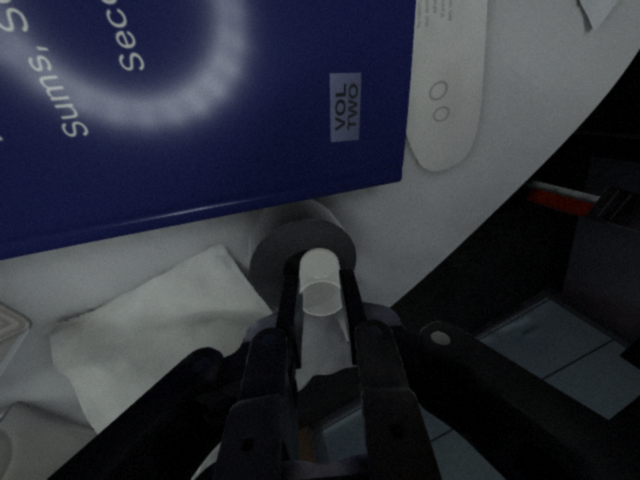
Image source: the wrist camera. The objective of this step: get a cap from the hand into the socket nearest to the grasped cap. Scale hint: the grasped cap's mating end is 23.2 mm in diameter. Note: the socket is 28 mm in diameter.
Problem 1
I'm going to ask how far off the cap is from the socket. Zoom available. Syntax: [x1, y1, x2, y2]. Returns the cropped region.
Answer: [230, 190, 360, 320]
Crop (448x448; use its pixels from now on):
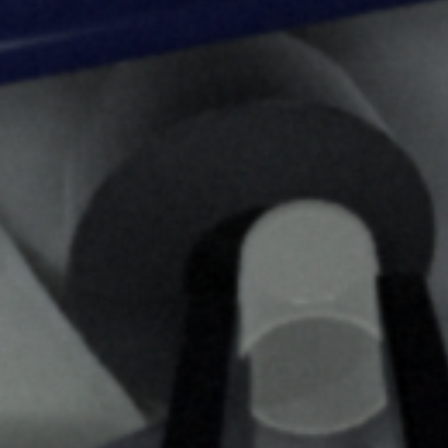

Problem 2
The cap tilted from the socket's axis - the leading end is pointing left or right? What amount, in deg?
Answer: Right, 12°

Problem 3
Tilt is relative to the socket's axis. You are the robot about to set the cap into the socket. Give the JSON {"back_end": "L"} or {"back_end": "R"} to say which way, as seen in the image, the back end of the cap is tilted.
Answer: {"back_end": "L"}

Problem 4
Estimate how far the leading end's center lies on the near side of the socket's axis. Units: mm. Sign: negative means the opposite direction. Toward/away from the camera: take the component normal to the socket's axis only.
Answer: 4.5

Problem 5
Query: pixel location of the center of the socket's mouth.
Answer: (261, 273)

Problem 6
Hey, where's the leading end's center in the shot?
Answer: (307, 253)

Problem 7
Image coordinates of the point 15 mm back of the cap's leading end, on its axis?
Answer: (311, 311)

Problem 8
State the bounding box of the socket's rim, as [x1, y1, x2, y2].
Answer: [183, 206, 336, 334]

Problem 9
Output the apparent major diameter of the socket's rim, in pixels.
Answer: 158 px

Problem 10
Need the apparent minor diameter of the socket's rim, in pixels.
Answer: 124 px

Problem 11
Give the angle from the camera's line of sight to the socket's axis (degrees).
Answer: 38°

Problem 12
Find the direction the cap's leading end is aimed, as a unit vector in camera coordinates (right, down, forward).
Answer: [-0.04, -0.51, 0.86]

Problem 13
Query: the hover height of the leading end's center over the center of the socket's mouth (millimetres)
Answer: 5.4 mm

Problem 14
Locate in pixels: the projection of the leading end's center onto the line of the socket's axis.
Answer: (268, 291)

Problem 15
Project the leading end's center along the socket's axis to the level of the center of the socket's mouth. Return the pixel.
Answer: (300, 236)
